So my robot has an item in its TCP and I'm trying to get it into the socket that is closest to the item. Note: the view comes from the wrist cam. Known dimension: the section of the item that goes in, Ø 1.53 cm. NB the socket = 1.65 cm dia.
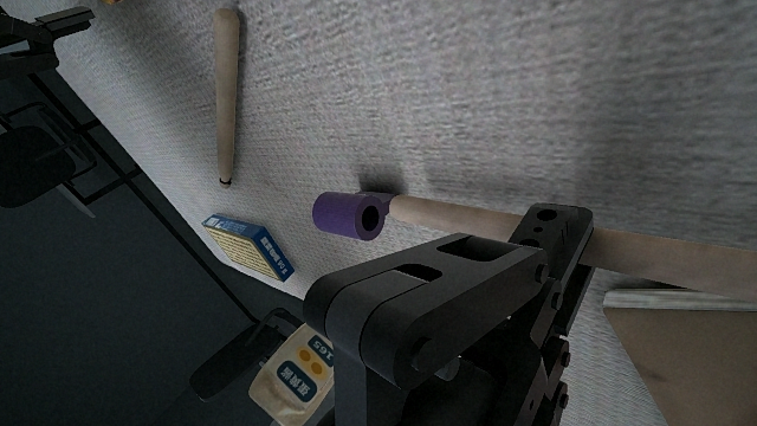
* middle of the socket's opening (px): (370, 218)
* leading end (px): (394, 206)
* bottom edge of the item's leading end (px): (393, 216)
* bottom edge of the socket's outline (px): (368, 231)
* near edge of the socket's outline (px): (361, 217)
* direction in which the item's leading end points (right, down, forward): [-0.69, -0.15, 0.71]
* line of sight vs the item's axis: 47°
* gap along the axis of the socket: 20 mm
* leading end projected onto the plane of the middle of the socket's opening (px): (370, 203)
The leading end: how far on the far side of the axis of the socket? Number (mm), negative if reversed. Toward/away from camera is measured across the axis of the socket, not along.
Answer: -2
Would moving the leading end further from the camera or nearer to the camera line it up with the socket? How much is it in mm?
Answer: further, 2 mm
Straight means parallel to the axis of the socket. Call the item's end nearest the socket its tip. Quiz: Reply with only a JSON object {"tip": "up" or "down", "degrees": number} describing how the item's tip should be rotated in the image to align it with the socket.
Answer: {"tip": "down", "degrees": 3}
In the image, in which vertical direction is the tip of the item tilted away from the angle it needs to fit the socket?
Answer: Up
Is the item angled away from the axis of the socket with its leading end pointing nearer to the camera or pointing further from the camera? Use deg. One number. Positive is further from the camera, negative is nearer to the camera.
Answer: +4
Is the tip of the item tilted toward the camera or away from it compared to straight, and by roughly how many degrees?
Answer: Away from the camera, 4°
